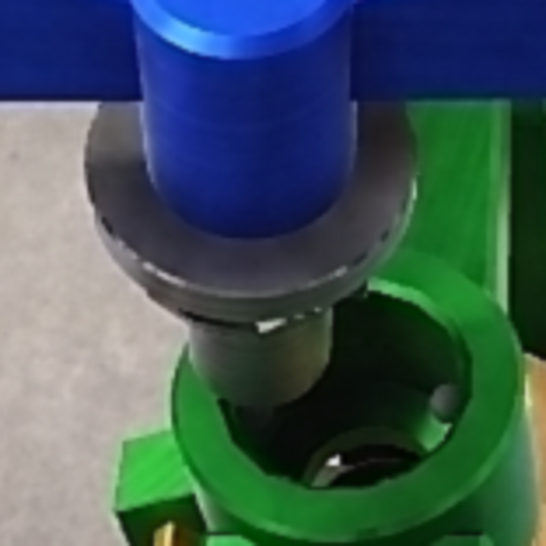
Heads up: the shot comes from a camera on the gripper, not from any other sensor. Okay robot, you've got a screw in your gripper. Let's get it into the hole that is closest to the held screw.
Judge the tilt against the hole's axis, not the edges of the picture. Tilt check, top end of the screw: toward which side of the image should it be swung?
Left
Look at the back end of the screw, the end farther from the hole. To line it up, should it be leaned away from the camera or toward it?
Away
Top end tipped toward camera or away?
toward
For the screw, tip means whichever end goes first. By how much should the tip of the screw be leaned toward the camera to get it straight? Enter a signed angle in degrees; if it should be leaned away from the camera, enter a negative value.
9°
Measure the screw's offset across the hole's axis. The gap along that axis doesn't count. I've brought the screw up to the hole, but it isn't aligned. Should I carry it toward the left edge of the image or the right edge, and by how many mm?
The right edge, 6.3 mm
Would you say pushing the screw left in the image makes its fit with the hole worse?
Yes
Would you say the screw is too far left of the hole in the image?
Yes
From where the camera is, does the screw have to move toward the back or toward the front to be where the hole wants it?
front
